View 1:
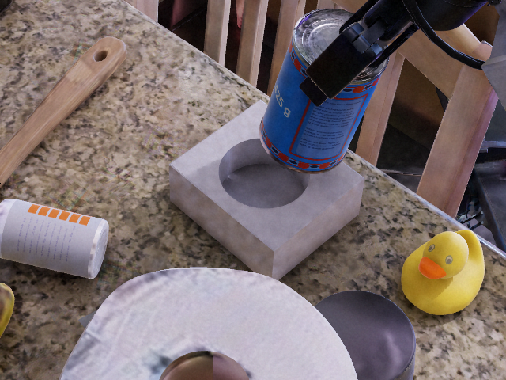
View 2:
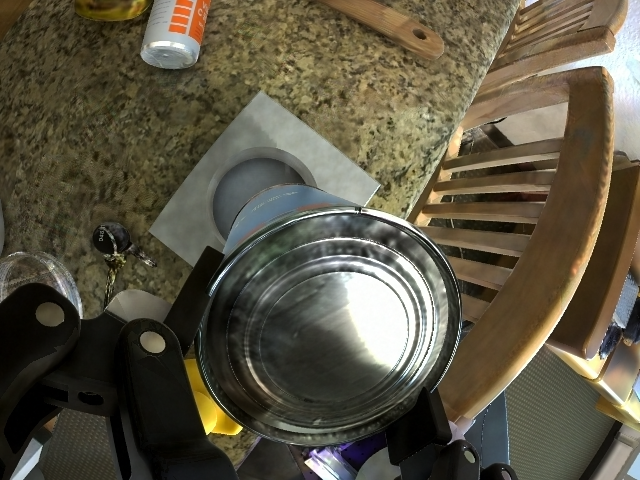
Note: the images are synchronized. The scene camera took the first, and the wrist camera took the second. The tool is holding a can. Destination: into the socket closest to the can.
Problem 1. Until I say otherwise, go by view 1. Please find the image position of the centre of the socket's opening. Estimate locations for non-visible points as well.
[264, 172]
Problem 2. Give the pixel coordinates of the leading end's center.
[303, 138]
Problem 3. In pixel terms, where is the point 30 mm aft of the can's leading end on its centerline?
[312, 114]
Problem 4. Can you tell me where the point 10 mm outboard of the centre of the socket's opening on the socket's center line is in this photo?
[264, 164]
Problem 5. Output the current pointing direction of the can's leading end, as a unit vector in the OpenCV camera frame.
[-0.22, 0.59, 0.78]
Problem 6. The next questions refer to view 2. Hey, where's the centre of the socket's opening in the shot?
[263, 202]
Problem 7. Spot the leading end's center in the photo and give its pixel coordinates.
[292, 248]
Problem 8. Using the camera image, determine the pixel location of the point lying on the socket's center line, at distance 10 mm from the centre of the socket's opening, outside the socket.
[263, 201]
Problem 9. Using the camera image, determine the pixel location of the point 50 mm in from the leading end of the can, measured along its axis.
[305, 276]
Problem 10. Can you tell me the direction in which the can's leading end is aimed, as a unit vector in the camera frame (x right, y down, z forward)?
[-0.19, -0.21, 0.96]
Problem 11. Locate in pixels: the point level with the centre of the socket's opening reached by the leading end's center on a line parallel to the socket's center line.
[287, 246]
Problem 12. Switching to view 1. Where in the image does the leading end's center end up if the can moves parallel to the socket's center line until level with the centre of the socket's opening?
[300, 161]
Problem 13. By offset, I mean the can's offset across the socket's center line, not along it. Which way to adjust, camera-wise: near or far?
Near.
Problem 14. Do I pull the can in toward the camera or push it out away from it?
Pull it in toward the camera, 14.9 mm.
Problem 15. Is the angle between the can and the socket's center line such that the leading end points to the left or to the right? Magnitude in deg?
Left, 11°
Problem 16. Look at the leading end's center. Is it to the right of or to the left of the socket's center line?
Right
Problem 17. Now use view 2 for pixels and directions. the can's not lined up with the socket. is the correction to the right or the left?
to the left
